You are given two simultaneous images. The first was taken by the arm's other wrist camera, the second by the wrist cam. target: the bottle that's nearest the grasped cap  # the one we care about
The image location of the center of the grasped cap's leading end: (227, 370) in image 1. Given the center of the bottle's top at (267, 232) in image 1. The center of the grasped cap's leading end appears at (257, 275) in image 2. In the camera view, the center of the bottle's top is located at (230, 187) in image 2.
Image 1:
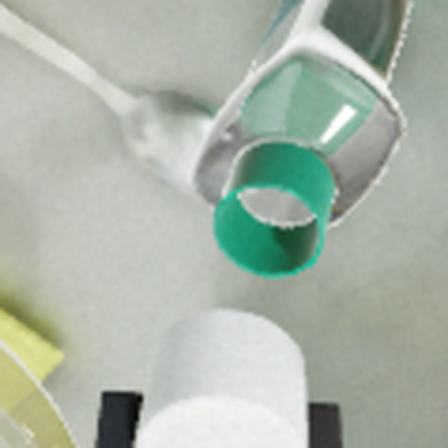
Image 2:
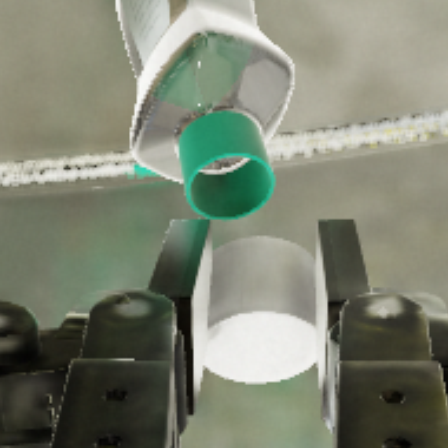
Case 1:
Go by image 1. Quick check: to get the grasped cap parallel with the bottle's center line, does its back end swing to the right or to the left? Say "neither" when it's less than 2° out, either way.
left
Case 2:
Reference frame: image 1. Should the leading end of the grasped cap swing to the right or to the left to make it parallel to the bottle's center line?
right
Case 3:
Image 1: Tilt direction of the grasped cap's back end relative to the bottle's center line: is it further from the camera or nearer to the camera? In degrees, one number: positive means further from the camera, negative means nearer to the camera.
-4
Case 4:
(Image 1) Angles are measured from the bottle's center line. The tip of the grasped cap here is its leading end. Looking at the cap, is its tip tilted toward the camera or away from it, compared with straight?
away
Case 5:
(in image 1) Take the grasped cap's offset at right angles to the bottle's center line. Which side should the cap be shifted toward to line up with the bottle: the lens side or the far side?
the lens side
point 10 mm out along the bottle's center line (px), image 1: (257, 265)
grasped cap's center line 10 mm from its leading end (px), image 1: (223, 419)
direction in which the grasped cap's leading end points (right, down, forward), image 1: [0.09, -0.49, 0.87]
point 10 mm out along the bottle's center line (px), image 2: (238, 218)
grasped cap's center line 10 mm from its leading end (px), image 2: (259, 315)
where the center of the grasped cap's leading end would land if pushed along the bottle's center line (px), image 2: (231, 173)
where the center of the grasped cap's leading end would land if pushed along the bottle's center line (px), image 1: (264, 251)
